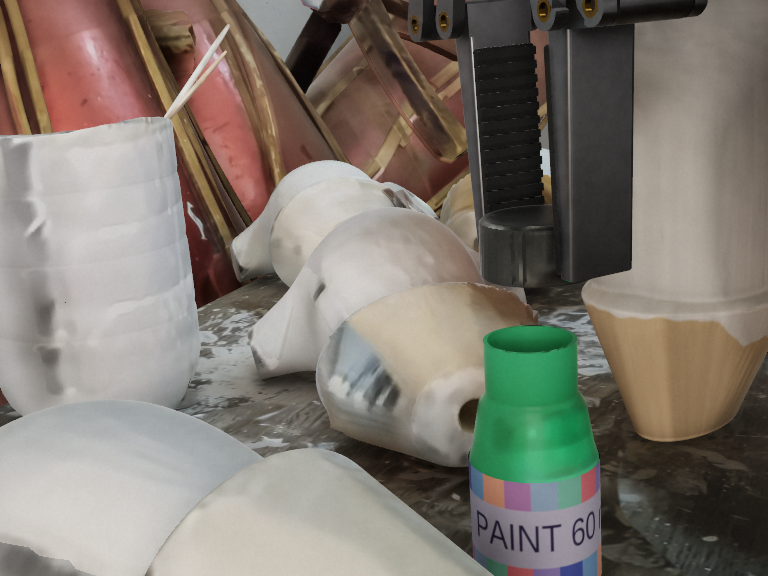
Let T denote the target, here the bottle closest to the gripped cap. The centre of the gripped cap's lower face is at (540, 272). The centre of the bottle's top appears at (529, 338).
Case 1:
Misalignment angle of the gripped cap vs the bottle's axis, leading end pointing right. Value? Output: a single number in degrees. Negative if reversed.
+0.5
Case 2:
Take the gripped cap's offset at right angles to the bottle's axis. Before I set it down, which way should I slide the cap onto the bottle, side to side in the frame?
Left
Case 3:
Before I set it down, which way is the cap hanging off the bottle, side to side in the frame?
Right
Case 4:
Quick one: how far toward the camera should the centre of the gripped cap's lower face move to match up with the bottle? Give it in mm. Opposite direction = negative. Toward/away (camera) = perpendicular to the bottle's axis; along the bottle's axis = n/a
+4.1
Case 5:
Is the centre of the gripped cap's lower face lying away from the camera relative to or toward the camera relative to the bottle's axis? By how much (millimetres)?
away, 4.1 mm
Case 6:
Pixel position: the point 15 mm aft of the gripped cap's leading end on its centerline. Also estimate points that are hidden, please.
(538, 223)
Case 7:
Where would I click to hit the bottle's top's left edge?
(482, 339)
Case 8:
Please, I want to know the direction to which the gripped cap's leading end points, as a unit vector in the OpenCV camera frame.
[0.08, 0.96, 0.25]
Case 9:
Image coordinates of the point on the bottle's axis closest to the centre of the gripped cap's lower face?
(527, 276)
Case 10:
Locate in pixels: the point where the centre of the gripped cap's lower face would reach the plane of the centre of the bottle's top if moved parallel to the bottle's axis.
(542, 334)
